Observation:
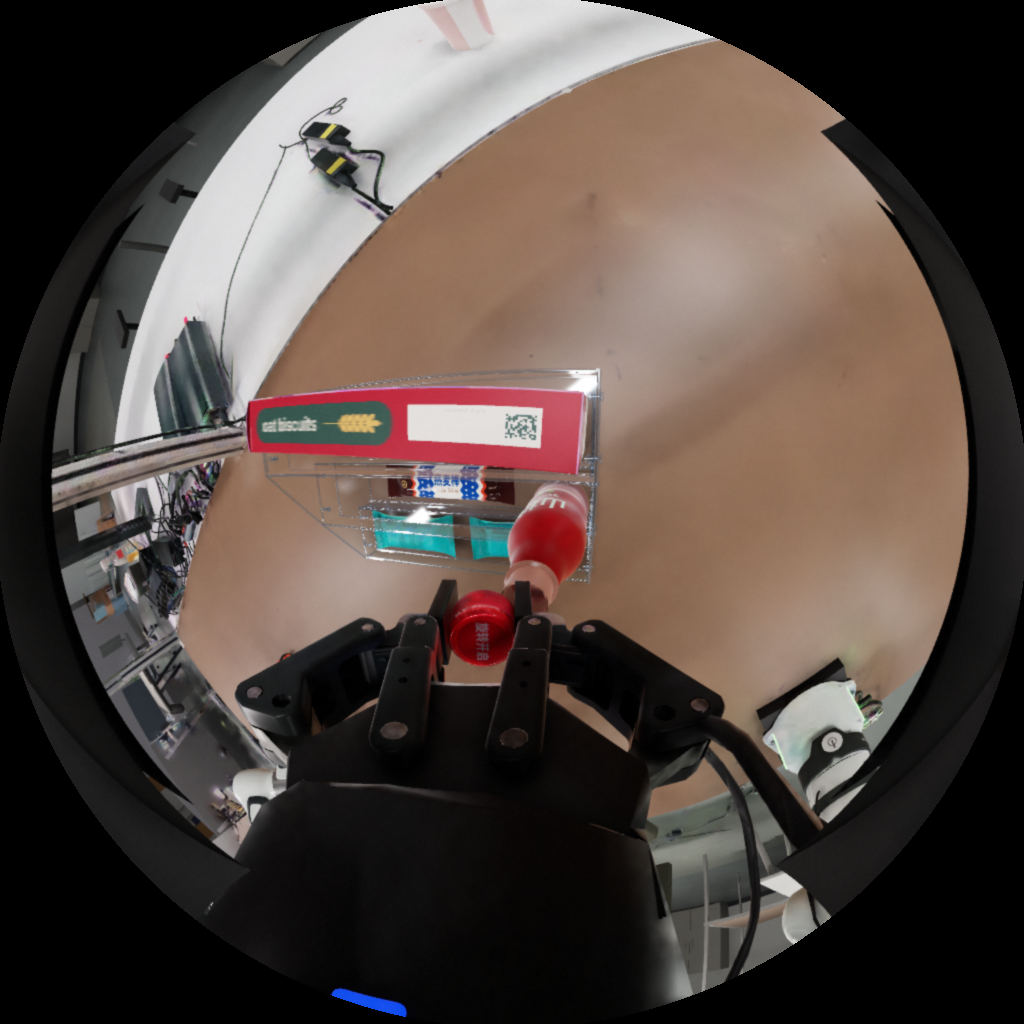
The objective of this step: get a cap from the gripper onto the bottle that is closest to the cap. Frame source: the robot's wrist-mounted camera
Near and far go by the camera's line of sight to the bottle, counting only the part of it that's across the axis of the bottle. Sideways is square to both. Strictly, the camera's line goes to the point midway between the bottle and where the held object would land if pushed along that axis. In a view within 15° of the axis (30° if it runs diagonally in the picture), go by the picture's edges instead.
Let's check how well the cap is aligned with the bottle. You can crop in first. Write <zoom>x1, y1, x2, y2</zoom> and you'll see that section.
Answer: <zoom>420, 510, 590, 680</zoom>
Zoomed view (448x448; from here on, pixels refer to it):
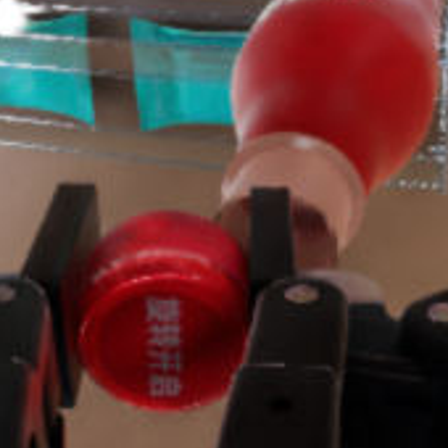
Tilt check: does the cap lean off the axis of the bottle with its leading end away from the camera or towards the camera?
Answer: Away
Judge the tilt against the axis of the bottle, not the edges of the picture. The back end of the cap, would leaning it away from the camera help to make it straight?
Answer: Yes
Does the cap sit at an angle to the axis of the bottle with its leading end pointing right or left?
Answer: Left
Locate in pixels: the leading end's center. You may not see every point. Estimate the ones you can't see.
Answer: (170, 283)
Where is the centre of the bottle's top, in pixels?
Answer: (274, 245)
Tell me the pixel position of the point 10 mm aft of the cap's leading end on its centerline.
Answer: (167, 315)
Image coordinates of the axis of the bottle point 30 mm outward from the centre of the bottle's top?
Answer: (233, 343)
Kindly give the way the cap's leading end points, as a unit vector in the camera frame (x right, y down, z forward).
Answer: [-0.02, -0.23, 0.97]
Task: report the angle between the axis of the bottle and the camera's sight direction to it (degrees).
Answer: 33°
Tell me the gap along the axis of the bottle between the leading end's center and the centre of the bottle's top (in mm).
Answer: 19.1 mm
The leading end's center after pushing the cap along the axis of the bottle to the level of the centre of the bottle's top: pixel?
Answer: (201, 227)
